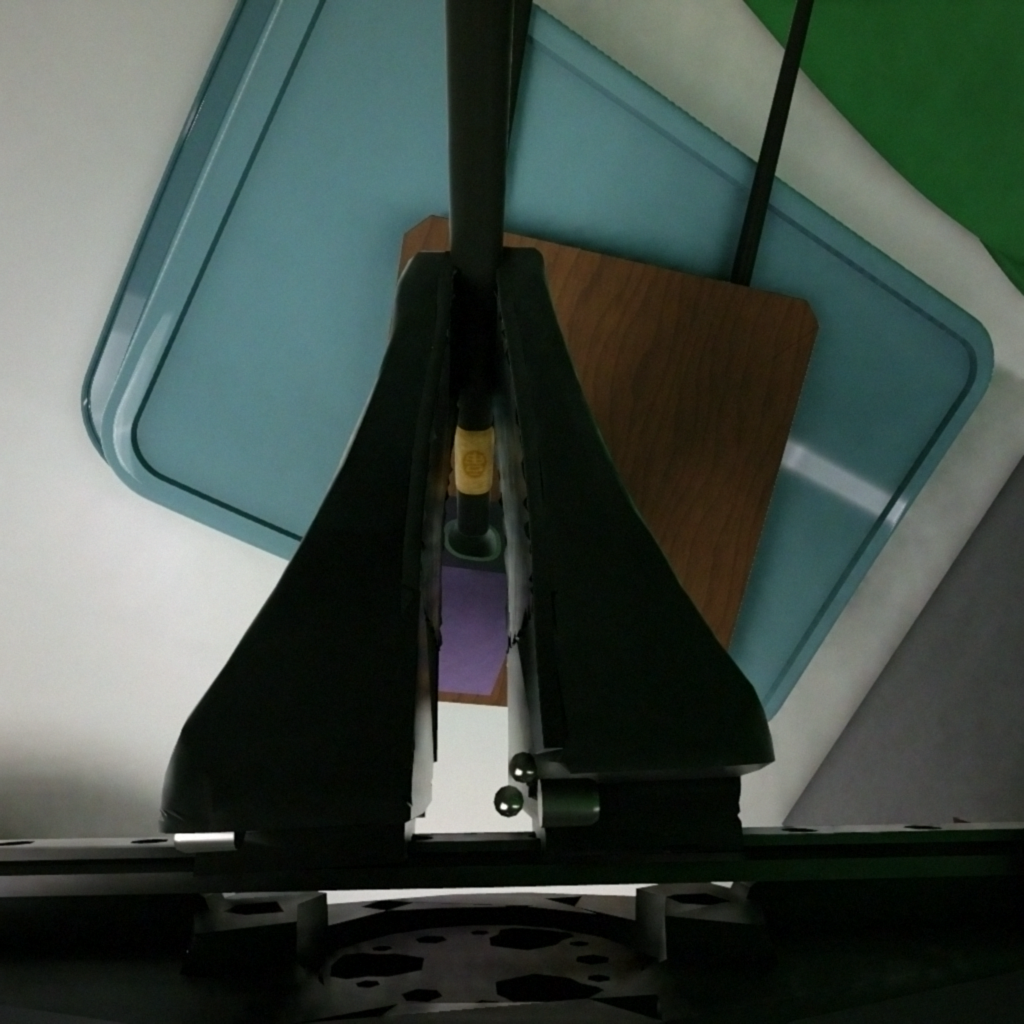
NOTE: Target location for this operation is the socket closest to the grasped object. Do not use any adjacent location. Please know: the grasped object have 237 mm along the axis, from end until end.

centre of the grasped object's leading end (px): (473, 525)
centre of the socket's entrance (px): (472, 539)
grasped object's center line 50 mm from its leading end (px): (475, 362)
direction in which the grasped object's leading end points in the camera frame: [-0.05, 0.52, 0.85]
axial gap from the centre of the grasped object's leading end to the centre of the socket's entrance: 2.7 mm
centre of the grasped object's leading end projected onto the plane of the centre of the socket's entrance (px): (470, 534)
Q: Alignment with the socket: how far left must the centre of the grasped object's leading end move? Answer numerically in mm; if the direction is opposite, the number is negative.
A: -0.7
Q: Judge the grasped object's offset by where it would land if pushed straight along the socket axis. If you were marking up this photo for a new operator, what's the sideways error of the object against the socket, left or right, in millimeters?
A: Left, 0.7 mm
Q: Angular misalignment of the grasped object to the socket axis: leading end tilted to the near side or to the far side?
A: far side
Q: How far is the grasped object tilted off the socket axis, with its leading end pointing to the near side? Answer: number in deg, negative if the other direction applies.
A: -19.4
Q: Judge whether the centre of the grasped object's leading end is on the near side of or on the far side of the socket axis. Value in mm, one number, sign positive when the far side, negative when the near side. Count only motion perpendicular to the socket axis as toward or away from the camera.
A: 1.5
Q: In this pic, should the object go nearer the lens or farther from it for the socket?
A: Nearer
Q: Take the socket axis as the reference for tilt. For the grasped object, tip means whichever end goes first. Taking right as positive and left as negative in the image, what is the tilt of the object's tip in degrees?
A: 7.8°
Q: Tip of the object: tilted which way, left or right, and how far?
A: 7.8° to the right
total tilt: 20.8 degrees
